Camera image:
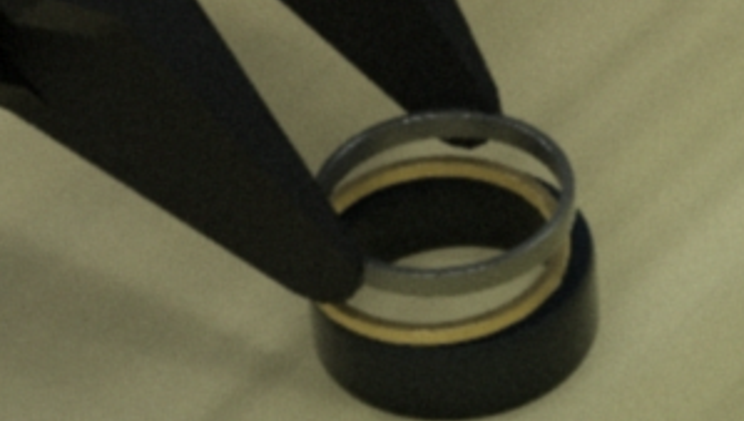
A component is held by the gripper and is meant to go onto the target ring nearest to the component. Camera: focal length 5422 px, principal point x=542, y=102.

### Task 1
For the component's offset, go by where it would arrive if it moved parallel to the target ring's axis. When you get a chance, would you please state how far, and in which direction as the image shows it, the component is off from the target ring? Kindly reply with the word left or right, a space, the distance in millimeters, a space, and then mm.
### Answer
right 1.0 mm

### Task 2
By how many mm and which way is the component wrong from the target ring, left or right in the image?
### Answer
1.0 mm right
